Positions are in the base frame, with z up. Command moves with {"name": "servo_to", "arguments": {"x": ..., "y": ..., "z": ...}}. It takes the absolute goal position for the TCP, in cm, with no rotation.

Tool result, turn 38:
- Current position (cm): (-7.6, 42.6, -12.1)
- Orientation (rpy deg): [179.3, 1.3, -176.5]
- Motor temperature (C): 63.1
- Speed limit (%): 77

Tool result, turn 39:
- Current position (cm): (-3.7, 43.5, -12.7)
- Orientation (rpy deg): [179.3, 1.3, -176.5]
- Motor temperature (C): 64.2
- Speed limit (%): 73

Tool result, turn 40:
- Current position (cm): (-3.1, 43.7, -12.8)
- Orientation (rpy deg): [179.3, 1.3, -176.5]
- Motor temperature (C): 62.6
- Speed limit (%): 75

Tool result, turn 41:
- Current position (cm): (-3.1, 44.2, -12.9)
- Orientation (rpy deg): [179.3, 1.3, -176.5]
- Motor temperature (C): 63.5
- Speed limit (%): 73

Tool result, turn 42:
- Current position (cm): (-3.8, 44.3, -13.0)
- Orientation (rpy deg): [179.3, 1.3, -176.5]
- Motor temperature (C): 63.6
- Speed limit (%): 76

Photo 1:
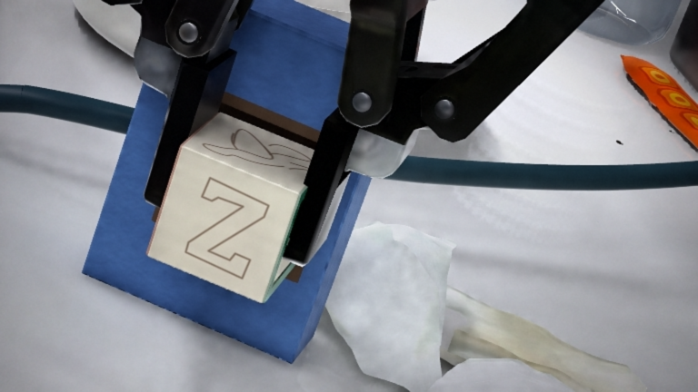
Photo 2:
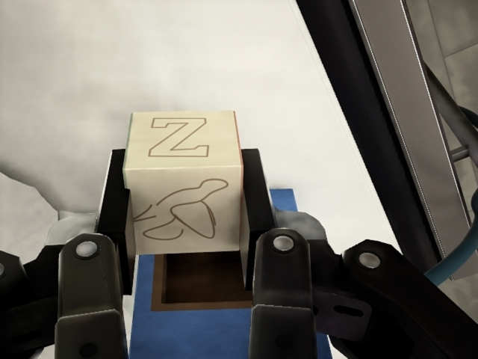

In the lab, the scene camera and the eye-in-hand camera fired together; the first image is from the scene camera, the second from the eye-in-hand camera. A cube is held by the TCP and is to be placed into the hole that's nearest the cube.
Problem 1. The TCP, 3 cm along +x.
{"name": "servo_to", "arguments": {"x": -0.8, "y": 44.3, "z": -13.0}}
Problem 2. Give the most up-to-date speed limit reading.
76%
